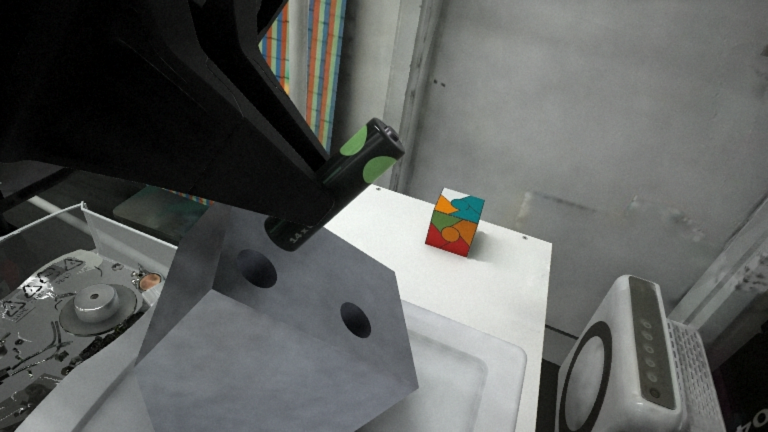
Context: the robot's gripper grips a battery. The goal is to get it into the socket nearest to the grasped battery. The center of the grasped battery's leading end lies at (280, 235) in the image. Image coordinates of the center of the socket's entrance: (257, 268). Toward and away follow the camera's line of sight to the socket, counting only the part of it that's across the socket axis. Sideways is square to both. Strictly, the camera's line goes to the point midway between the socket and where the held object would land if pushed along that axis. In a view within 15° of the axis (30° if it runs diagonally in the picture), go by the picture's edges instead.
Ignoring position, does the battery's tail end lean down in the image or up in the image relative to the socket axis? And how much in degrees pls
down, 2 degrees
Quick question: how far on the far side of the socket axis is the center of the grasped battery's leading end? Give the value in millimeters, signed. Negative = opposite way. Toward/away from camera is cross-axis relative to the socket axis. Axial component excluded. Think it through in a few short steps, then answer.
Leading end at (280, 235), socket at (257, 268)
Gap along the axis ≈ 8.5 mm
Pushed straight in, it lands at (264, 250)
Its miss has a component of 17.8 px away from the camera
Scale that way ≈ 1.87 px/mm
Offset = 17.8 / 1.87 = 9.5 mm
Answer: +9.5
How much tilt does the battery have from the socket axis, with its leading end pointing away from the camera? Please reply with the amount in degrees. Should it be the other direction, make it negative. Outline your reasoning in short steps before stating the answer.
If it were straight, the battery would be seen about 58° from end-on
It's seen about 60° from end-on
Its tail end leans 60 - 58 = 2° away from the camera, so its leading end points toward the camera
Answer: -2
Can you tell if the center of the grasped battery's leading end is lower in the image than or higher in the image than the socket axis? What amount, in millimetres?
higher, 2.3 mm
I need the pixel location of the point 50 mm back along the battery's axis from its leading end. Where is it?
(392, 133)
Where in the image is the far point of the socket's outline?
(267, 258)
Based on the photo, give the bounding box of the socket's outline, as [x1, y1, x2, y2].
[236, 249, 277, 288]
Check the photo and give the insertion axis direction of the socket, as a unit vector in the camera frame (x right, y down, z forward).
[-0.69, 0.62, 0.36]
